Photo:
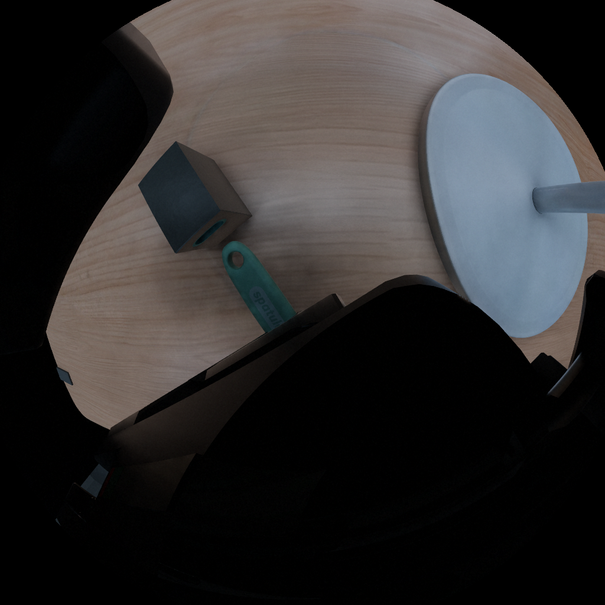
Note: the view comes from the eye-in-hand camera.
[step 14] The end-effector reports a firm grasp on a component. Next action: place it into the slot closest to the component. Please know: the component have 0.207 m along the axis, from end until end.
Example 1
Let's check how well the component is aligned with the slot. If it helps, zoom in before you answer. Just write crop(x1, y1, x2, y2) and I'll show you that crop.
crop(150, 170, 340, 360)
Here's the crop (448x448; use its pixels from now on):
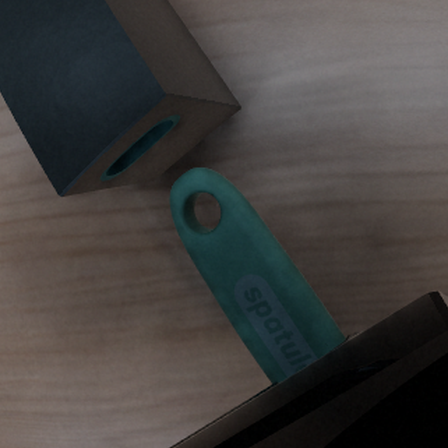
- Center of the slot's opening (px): (139, 148)
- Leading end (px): (183, 174)
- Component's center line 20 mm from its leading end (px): (242, 263)
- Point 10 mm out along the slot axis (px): (165, 189)
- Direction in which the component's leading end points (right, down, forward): [-0.54, -0.82, -0.18]
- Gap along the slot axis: 10.7 mm
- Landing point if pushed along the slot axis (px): (154, 130)
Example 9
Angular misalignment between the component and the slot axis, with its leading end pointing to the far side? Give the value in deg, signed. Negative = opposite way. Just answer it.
0
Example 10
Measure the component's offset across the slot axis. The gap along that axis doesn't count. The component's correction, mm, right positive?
-4.4 mm
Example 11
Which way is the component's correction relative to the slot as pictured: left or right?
Left
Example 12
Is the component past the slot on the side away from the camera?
No
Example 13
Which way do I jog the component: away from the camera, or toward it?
away
